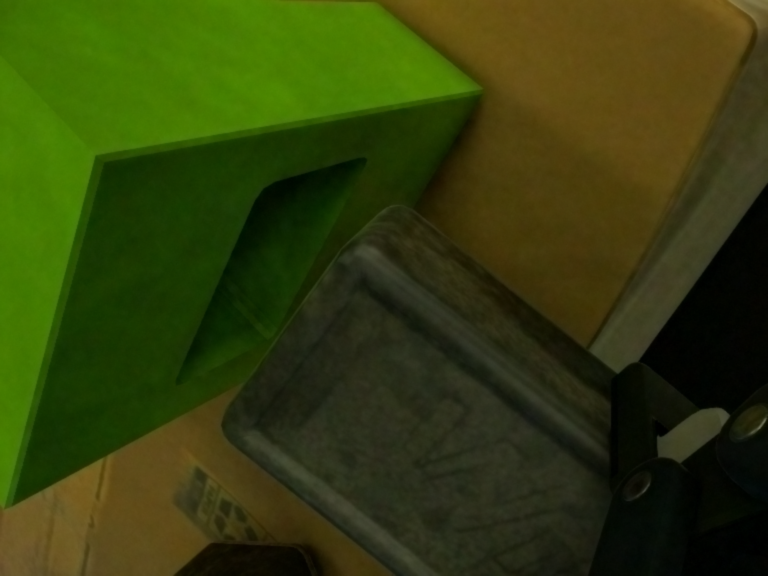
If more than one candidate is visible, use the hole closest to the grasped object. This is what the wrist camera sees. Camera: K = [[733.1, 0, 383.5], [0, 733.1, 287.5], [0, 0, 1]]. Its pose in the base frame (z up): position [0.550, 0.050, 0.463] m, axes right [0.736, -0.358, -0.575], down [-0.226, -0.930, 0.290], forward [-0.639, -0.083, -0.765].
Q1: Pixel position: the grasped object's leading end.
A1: (301, 307)
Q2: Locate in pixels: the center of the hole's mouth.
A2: (268, 275)
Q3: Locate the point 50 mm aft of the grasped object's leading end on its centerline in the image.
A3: (502, 469)
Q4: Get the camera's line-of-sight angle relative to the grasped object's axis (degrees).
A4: 86.9°
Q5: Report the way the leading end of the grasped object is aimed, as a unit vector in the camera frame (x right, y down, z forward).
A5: [-0.78, -0.63, -0.02]
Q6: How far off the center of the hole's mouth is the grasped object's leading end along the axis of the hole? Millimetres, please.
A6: 11.0 mm
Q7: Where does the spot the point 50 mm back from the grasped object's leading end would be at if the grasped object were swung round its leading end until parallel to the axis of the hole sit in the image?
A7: (491, 501)
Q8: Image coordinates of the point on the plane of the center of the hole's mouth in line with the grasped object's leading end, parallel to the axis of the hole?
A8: (264, 270)
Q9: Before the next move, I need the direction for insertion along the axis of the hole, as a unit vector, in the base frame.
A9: [-0.53, 0.85, 0.00]
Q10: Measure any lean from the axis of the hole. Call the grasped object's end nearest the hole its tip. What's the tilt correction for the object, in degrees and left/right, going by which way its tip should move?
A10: 6.8° right
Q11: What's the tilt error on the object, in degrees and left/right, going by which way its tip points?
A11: 6.8° left
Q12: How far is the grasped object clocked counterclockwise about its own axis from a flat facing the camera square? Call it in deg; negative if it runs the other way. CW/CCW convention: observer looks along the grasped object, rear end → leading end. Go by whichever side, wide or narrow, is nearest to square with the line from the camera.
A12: +31.0
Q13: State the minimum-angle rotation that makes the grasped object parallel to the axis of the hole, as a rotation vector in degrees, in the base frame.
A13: [-14, -9, 6]
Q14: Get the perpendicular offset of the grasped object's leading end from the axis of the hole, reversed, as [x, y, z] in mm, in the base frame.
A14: [-2.1, -1.3, -2.3]
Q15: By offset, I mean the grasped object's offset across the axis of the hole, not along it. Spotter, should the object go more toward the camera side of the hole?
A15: No
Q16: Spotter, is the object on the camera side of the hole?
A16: Yes
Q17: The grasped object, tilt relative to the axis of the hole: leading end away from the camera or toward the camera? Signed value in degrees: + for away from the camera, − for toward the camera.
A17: -15.9
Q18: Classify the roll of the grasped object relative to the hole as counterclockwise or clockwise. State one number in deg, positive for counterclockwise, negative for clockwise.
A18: -10.9
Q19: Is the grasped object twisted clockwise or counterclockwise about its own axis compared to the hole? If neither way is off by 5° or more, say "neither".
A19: Clockwise
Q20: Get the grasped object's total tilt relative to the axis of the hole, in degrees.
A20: 17.3°
